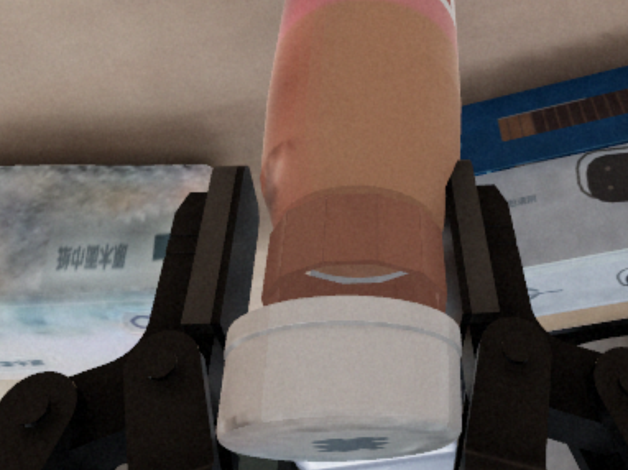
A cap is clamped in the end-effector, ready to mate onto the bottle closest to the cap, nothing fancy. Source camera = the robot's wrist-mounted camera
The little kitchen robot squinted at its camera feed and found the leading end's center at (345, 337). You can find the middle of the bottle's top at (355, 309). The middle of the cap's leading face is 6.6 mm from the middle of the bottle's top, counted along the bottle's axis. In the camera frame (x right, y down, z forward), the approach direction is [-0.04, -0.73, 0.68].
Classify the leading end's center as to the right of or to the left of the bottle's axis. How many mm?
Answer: Left, 1.8 mm

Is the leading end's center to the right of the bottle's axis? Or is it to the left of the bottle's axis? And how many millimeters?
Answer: Left, 1.8 mm

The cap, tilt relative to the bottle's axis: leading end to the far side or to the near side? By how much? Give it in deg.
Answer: Near side, 7°

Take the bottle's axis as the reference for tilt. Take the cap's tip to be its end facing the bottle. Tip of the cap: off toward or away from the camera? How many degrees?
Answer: Toward, 7°

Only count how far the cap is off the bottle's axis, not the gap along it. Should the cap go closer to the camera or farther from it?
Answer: Farther
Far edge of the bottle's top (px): (354, 349)
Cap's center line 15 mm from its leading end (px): (343, 429)
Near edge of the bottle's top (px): (357, 260)
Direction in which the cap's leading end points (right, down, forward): [-0.03, -0.81, 0.58]
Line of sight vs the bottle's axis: 63°
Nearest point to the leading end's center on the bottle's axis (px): (355, 343)
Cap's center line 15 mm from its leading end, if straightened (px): (343, 426)
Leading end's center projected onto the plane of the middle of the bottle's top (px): (346, 303)
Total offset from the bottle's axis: 3.2 mm
